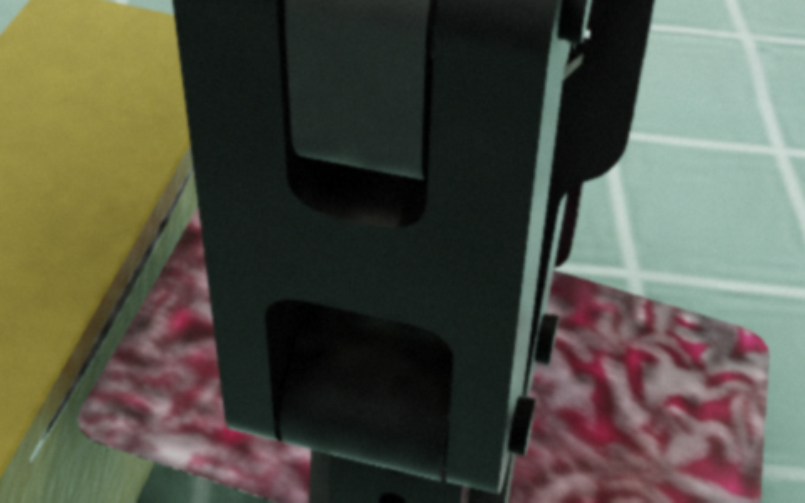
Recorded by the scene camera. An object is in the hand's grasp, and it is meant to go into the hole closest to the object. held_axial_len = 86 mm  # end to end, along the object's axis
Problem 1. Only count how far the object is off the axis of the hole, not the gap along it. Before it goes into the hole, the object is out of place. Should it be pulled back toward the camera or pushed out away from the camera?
Pulled back

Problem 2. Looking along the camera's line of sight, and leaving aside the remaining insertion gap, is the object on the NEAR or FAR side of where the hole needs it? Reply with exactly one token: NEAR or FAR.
FAR

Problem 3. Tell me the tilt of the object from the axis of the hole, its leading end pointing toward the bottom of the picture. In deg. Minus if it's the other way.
-3.6

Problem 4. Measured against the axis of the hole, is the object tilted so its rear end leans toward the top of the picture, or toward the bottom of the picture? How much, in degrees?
3.6° down

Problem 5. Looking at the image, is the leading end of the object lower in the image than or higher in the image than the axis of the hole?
higher

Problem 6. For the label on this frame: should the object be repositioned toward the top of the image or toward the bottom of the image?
Bottom

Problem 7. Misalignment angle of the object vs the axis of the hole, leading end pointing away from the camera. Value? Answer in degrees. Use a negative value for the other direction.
-1.4

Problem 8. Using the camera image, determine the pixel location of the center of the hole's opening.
[127, 290]

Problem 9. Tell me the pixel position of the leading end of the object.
[150, 288]

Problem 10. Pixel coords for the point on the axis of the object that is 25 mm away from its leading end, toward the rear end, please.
[319, 342]

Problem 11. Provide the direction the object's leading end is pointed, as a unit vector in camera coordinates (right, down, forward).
[-0.95, -0.28, 0.15]

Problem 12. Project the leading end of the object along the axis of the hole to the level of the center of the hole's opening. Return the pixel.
[135, 285]

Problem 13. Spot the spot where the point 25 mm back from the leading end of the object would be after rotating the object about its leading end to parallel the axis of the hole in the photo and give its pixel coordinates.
[322, 330]

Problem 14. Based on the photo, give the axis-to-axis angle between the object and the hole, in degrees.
3.9
